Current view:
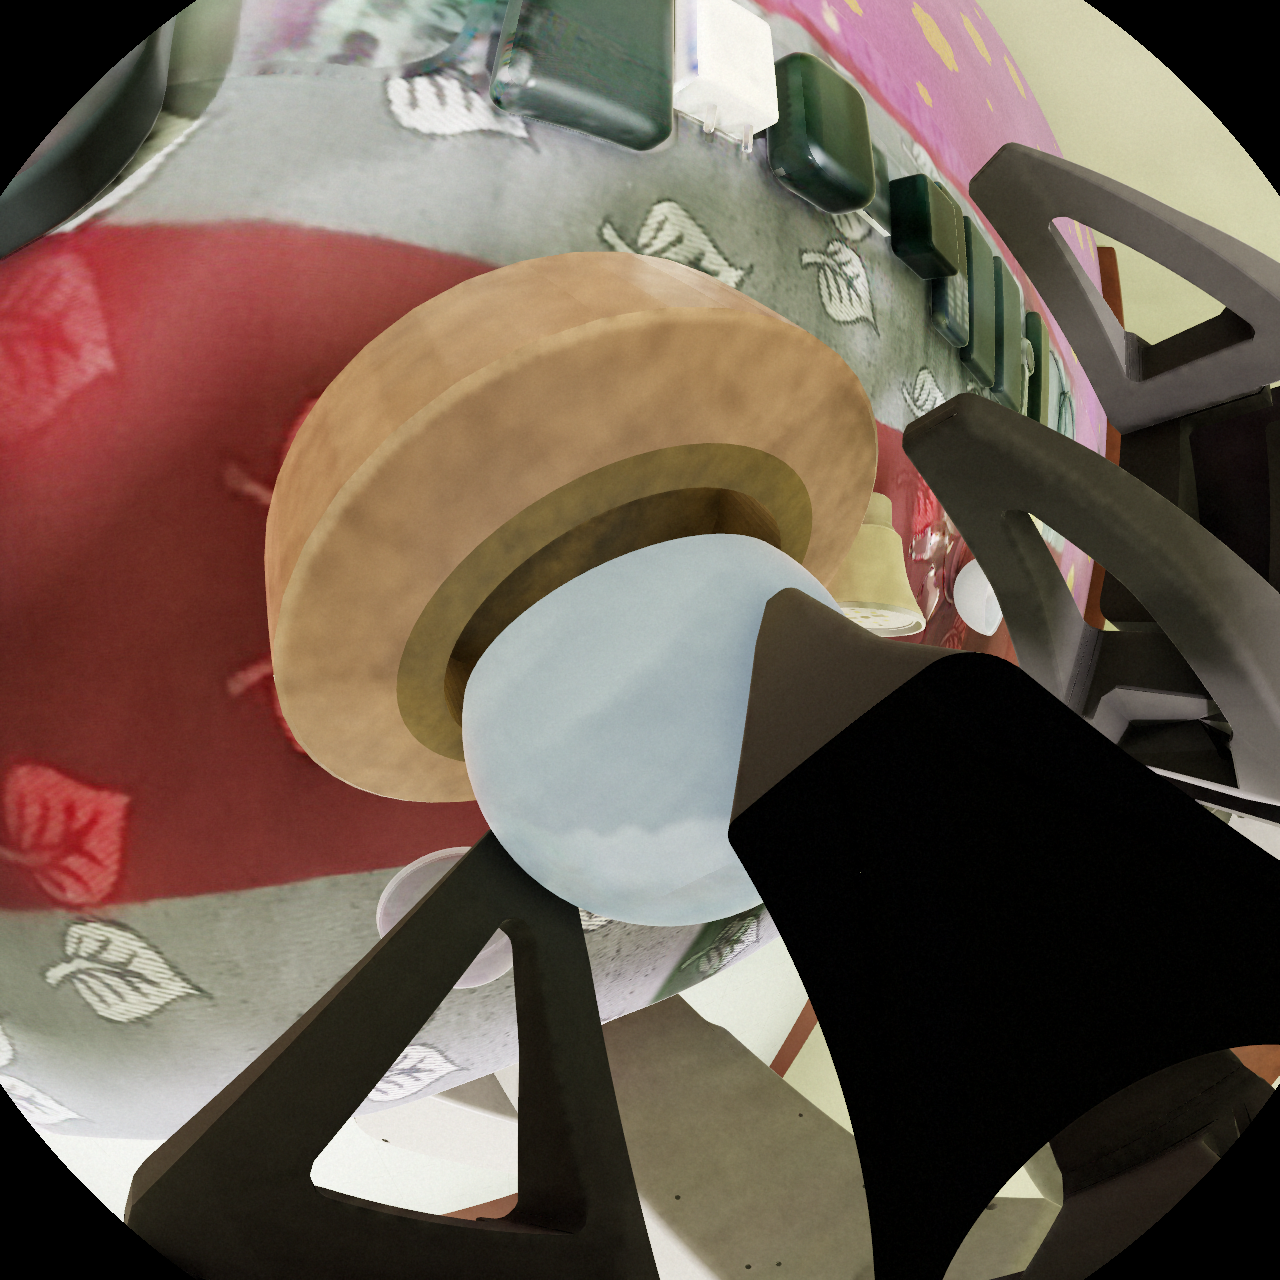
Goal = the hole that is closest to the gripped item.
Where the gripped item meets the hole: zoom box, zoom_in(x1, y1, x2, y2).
zoom_in(140, 410, 780, 1050)
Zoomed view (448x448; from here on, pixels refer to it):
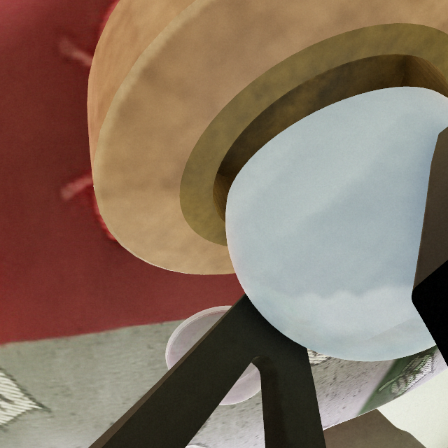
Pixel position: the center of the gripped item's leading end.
(347,173)
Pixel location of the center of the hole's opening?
(341,159)
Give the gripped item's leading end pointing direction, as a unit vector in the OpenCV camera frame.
[-0.41, -0.80, 0.45]
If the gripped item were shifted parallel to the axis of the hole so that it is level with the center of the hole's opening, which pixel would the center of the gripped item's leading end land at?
(339,160)
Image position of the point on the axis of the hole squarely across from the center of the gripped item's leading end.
(349,173)
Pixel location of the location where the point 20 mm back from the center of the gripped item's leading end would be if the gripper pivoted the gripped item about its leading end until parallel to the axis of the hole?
(393,246)
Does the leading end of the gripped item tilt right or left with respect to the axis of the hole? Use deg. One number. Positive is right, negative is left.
5
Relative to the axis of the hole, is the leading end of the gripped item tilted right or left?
Right
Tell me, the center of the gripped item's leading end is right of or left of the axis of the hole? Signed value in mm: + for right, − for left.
-0.4
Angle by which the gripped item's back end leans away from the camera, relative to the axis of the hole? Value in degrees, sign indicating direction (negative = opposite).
1
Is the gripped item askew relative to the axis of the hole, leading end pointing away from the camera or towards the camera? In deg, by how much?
1° towards
